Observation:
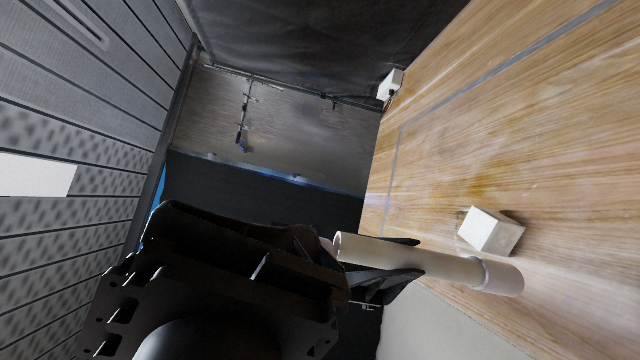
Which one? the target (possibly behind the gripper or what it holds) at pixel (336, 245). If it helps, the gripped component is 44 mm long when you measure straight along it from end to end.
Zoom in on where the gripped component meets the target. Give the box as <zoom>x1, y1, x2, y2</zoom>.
<zoom>280, 220, 380, 320</zoom>
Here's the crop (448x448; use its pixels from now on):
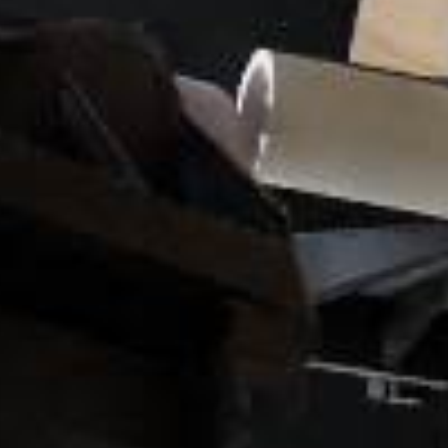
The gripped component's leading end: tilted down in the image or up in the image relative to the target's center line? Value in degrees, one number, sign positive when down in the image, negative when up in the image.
+1.0
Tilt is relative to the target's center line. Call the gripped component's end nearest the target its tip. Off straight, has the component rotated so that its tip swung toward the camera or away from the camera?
Away from the camera
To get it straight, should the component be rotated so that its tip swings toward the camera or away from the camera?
Toward the camera
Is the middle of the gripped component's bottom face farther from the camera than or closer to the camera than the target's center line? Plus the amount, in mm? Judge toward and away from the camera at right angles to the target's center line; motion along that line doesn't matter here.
Hard to tell from this view: somewhere between 8.0 mm closer and 7.0 mm farther. I'd look again from closer, or from another side.
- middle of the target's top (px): (251, 112)
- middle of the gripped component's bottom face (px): (195, 167)
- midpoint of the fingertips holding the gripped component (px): (80, 100)
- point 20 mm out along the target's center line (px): (161, 94)
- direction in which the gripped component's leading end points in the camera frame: [0.78, 0.34, 0.52]
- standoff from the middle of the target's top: 10.3 mm
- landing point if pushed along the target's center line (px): (242, 176)
